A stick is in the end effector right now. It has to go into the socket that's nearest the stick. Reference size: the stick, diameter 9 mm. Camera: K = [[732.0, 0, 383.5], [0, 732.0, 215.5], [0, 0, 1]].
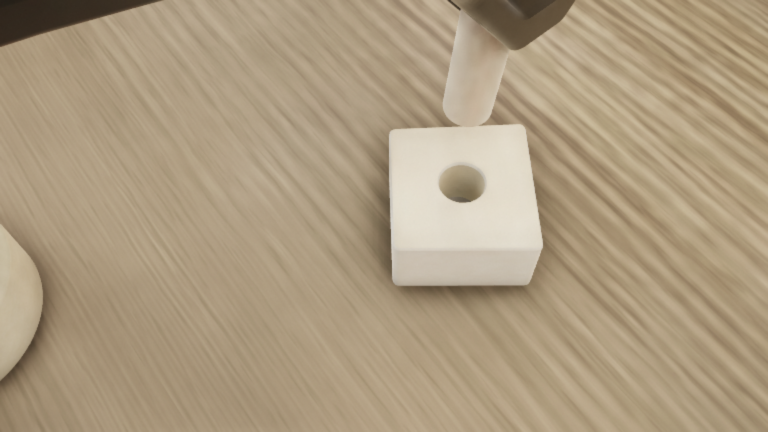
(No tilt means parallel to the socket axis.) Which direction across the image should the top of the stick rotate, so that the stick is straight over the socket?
Left

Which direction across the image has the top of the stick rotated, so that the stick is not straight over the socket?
Right

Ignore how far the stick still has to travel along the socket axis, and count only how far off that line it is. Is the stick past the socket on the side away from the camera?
Yes

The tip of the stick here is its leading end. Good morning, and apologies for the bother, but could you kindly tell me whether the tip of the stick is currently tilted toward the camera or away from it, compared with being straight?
Away

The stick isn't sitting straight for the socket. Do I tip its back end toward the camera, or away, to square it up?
Away

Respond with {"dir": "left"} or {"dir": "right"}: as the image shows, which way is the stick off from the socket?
{"dir": "left"}

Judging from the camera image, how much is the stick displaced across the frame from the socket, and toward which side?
1 mm toward the left
